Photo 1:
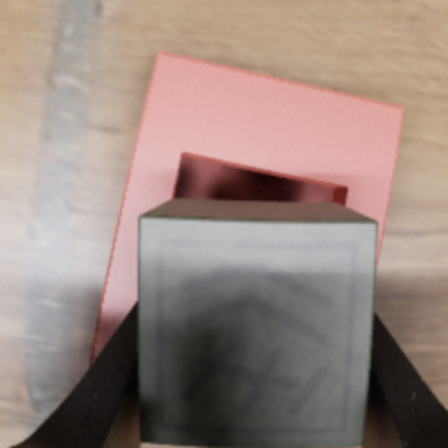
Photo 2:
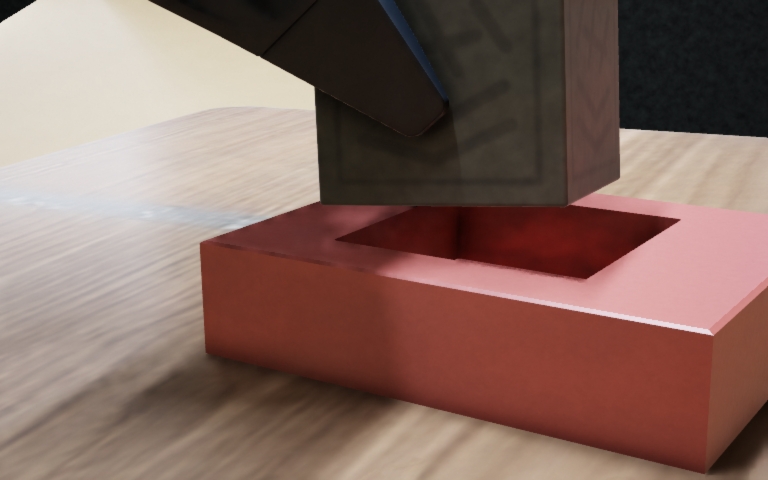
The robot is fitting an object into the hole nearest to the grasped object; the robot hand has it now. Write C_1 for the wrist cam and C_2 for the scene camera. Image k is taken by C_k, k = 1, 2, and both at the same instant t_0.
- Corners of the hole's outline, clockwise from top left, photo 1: (181, 151), (348, 186), (313, 360), (143, 330)
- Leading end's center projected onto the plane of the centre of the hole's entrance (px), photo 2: (476, 227)
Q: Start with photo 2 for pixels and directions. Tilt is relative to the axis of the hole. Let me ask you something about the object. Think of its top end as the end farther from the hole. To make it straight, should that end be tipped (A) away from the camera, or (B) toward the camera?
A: B
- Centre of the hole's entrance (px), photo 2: (511, 229)
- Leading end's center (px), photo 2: (476, 192)
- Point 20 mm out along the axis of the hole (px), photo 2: (513, 143)
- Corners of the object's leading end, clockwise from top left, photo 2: (318, 205), (406, 179), (620, 179), (567, 207)
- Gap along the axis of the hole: 8 mm
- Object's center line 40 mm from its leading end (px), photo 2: (471, 15)
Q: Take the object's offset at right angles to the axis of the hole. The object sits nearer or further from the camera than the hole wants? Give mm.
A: Further, 2 mm.
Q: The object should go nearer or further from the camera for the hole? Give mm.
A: Nearer, 2 mm.
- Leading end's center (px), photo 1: (253, 288)
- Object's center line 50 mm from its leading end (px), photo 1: (255, 340)
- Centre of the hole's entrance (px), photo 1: (248, 260)
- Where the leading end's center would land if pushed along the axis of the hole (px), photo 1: (250, 284)
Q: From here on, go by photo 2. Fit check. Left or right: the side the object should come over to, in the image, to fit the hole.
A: Right
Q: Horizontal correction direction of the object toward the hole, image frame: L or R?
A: R
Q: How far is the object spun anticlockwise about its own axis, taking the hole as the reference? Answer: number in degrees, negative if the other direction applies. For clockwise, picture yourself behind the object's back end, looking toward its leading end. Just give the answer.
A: 10
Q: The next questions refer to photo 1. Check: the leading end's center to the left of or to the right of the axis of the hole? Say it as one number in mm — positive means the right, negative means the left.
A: 1
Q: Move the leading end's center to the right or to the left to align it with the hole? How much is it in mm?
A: Left, 1 mm
